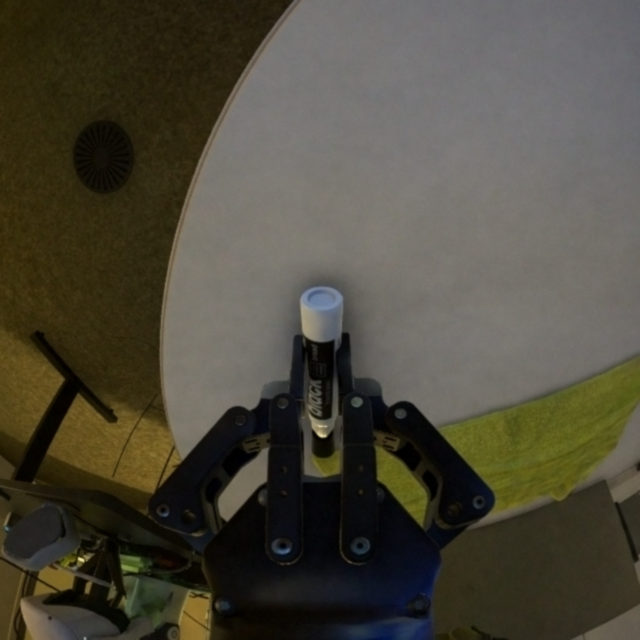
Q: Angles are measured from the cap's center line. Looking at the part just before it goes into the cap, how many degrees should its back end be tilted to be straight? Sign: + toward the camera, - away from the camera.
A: -2.3°
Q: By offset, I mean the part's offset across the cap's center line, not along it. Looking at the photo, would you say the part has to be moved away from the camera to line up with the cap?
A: Yes
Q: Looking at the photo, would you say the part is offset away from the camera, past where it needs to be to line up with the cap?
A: No
